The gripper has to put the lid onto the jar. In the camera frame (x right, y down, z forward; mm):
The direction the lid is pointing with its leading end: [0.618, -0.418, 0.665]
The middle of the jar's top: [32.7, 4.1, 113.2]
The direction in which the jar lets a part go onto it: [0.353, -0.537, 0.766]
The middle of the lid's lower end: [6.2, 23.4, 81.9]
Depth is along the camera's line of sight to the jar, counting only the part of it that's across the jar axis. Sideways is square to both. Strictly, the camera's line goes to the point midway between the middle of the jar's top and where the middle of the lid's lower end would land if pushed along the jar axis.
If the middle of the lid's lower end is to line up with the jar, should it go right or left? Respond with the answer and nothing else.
Right

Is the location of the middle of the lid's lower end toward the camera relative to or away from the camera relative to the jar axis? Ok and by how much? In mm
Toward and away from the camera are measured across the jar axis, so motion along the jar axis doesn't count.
1 mm toward

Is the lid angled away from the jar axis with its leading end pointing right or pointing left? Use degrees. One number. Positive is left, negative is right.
-18

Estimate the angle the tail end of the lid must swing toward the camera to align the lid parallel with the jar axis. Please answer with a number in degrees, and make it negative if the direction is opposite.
0
